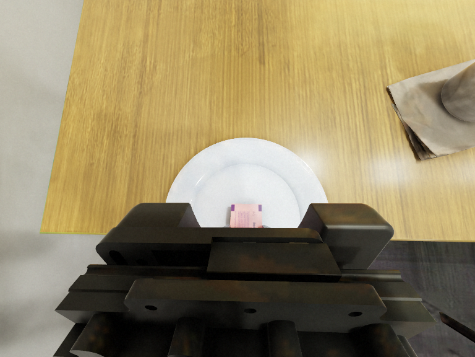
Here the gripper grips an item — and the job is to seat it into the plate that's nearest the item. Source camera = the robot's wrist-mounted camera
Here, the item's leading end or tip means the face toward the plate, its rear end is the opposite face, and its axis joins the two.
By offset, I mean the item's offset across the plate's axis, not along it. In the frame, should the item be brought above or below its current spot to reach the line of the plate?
Above

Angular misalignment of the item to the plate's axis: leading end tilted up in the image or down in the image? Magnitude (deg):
Hard to tell from this view: probably between 31 degrees up and 13 degrees down. I'd look again from closer, or from another side.

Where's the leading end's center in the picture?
[246, 233]

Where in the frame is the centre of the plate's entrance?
[245, 217]

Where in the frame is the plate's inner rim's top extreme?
[244, 144]

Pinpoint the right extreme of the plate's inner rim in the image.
[322, 217]

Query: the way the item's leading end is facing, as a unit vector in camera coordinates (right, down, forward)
[0.04, 0.29, 0.96]

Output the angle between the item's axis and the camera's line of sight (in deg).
3 degrees

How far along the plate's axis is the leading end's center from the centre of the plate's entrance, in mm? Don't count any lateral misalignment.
Hard to tell when looking along the axis: about 5 to 24 mm. A look from the side would settle it.

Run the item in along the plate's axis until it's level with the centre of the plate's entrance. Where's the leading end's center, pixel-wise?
[246, 231]
